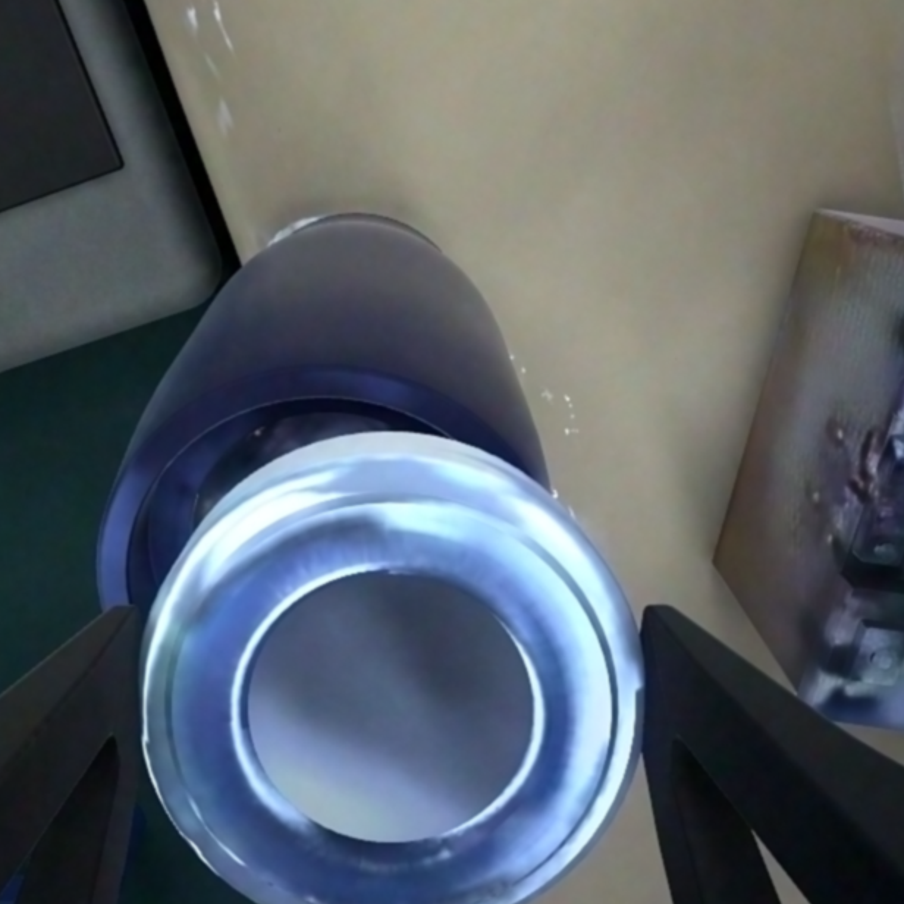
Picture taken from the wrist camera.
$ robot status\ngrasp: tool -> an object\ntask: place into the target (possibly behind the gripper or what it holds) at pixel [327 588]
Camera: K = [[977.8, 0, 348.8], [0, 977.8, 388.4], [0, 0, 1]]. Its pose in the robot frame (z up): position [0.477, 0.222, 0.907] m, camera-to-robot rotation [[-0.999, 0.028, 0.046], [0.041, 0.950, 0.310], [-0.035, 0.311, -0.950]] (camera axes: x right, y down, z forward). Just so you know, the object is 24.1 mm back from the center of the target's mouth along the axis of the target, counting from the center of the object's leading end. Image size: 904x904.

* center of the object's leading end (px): [388, 658]
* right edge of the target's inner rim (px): [529, 600]
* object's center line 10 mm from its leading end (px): [389, 693]
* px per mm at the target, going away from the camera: 5.7
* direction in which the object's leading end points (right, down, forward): [0.02, -0.14, 0.99]
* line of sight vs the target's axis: 30°
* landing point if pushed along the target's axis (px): [387, 568]
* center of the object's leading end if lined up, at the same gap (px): [316, 681]
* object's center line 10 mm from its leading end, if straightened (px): [388, 706]
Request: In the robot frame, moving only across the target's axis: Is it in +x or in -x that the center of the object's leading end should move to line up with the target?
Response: +x
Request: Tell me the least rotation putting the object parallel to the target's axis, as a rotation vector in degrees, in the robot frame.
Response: [-10, 1, 0]
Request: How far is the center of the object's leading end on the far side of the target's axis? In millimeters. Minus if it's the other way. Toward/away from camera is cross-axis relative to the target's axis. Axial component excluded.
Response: -4.0
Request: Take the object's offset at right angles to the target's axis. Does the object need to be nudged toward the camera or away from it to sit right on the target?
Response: Away from it
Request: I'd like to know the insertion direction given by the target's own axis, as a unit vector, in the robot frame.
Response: [0.00, 0.00, -1.00]
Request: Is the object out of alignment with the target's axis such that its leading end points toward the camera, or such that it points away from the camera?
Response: away
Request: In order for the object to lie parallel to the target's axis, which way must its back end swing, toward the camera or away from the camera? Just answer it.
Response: away
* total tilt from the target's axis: 10°
